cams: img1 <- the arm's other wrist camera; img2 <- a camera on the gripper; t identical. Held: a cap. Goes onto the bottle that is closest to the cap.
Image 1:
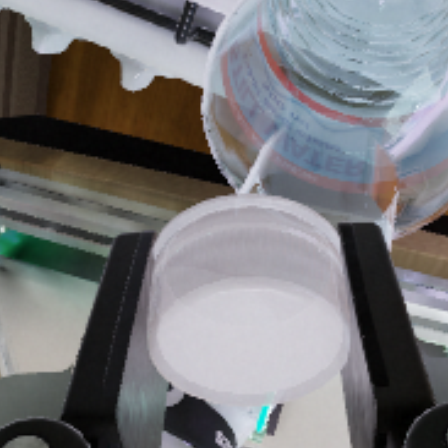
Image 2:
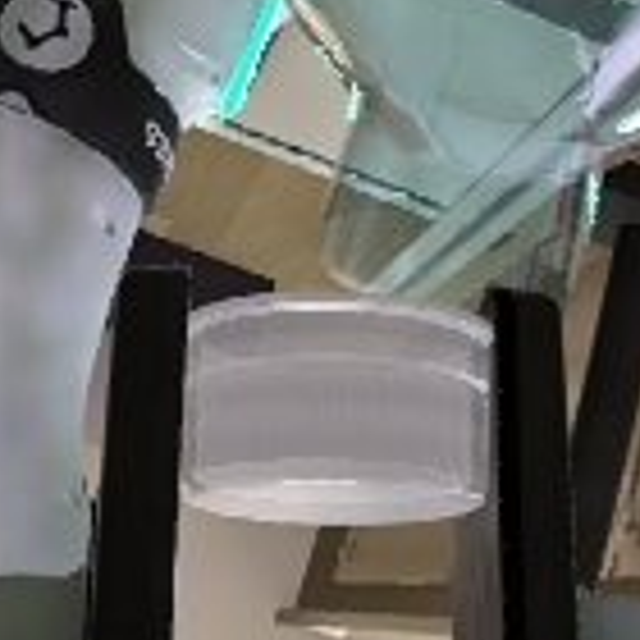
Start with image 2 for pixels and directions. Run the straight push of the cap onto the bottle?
No. Tilt the cap's back end 15.2° left and 3.0° closer to the camera, pivoting on its leading end. Shift the cap 7.6 mm right. Then push it straight on.

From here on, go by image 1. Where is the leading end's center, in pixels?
[248, 271]

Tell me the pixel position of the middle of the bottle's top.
[310, 238]

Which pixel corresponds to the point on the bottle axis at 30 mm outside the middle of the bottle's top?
[264, 398]

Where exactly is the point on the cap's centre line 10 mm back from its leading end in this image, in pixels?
[249, 324]

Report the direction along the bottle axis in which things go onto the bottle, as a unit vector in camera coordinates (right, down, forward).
[0.22, -0.63, 0.75]

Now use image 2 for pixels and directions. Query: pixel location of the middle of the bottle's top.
[441, 277]

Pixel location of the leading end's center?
[335, 338]

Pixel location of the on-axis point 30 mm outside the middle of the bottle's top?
[350, 597]

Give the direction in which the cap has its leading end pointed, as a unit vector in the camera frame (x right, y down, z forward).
[0.02, -0.95, 0.31]

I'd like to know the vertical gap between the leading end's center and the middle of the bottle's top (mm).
8.2

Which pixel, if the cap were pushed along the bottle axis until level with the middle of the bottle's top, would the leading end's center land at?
[360, 255]

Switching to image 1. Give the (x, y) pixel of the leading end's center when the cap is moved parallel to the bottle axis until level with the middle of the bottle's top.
[261, 235]

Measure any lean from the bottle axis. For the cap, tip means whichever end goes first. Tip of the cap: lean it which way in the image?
Right

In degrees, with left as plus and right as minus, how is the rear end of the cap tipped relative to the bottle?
-15.4°
